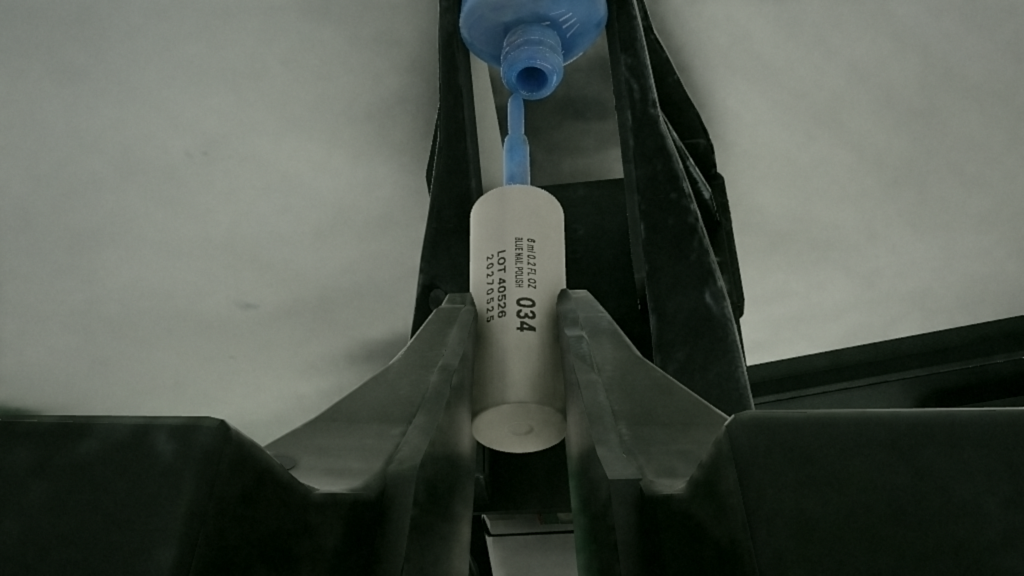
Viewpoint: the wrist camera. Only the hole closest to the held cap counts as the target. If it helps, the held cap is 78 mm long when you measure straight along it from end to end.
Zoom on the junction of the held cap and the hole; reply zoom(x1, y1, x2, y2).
zoom(420, 40, 590, 210)
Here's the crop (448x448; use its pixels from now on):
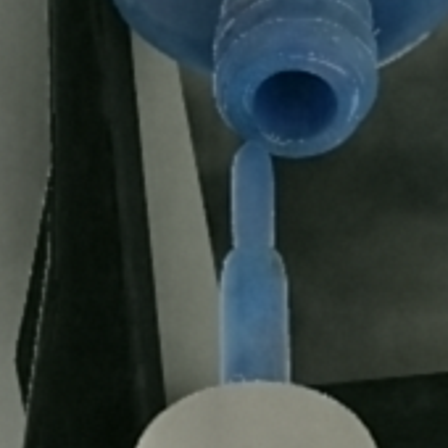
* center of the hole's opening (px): (294, 104)
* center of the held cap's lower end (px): (252, 148)
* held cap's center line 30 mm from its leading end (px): (255, 423)
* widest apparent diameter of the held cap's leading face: 36 px
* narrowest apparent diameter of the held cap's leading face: 28 px
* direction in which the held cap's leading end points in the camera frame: [0.00, -0.77, 0.63]
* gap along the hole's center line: 1.1 mm
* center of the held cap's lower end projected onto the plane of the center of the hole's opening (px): (252, 138)
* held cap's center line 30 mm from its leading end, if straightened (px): (247, 433)
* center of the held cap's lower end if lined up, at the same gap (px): (294, 114)
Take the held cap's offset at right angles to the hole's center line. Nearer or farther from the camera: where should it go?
nearer
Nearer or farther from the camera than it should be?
farther
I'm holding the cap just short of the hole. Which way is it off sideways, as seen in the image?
Left.
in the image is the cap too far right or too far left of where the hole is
too far left
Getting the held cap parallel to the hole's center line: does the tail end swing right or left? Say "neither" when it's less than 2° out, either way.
neither
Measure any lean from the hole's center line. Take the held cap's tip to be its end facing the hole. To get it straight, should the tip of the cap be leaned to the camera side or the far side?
Lean it 2° to the camera side.
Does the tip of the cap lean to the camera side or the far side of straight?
It leans to the far side, by 2°.
